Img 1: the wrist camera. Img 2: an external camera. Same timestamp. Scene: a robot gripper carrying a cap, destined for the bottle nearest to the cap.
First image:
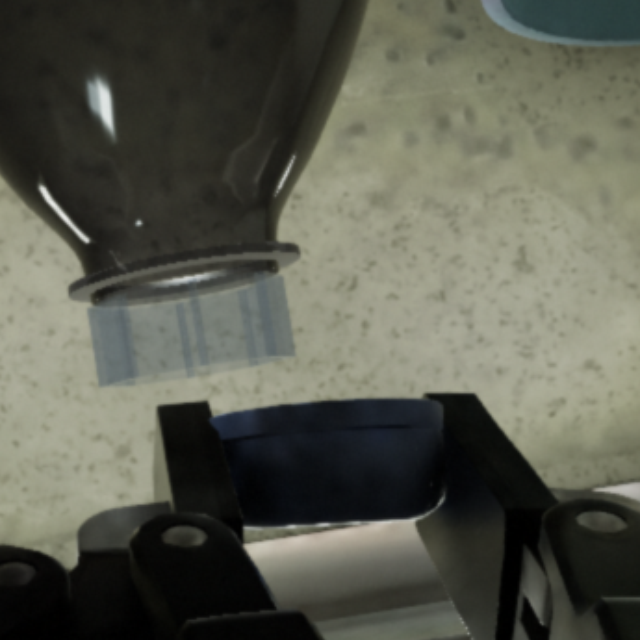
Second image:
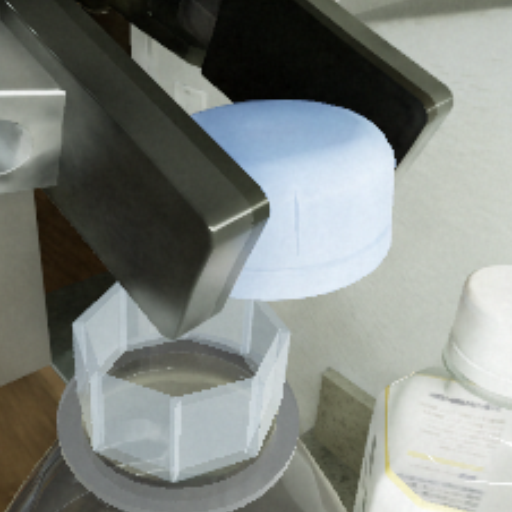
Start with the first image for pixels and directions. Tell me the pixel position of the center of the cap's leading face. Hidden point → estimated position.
(319, 413)
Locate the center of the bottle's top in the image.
(197, 372)
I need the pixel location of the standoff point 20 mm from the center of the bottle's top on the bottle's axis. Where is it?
(220, 517)
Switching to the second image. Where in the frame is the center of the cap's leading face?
(269, 233)
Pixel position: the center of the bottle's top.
(183, 327)
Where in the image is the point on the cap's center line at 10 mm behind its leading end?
(266, 164)
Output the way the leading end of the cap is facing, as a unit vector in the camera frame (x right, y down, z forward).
[0.06, 0.90, 0.44]
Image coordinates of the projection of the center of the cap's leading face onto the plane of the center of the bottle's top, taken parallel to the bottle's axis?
(265, 282)
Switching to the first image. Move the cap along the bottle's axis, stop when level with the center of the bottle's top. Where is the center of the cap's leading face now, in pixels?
(310, 356)
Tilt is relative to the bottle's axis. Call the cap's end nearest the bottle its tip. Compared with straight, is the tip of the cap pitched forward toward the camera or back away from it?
The tip is pitched back away from the camera.
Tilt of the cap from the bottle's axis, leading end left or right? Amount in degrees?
Right, 4°
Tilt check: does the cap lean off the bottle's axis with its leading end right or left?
Right
